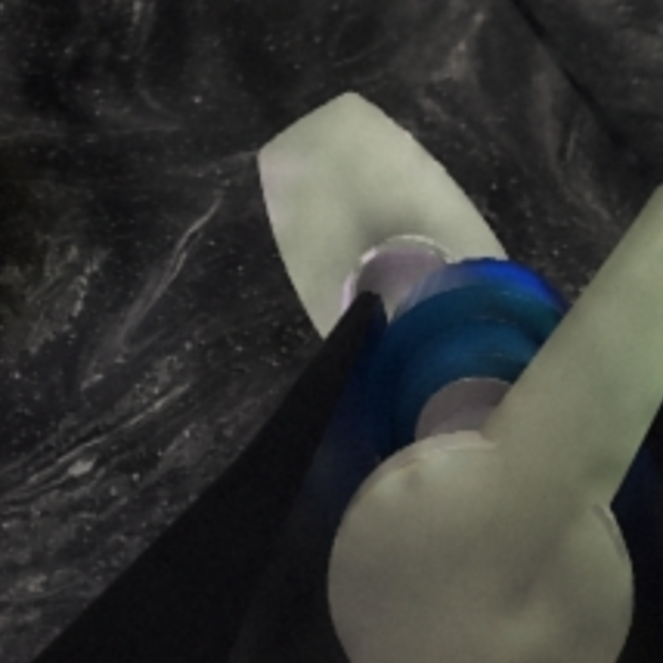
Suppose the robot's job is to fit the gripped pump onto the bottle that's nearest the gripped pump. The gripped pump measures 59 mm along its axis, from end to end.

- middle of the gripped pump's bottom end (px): [483, 352]
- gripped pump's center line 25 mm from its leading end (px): [482, 413]
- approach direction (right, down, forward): [-0.05, -0.05, 1.00]
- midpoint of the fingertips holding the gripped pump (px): [474, 304]
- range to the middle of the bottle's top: 14.3 cm
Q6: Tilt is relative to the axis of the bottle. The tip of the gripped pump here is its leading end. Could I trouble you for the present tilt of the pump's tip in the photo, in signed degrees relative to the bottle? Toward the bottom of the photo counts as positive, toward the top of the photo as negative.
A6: -3.1°
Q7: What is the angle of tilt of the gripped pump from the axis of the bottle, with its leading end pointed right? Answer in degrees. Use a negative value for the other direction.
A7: +3.8
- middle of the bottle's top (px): [406, 304]
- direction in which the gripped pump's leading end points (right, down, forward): [0.02, -0.10, 0.99]
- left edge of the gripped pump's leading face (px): [385, 351]
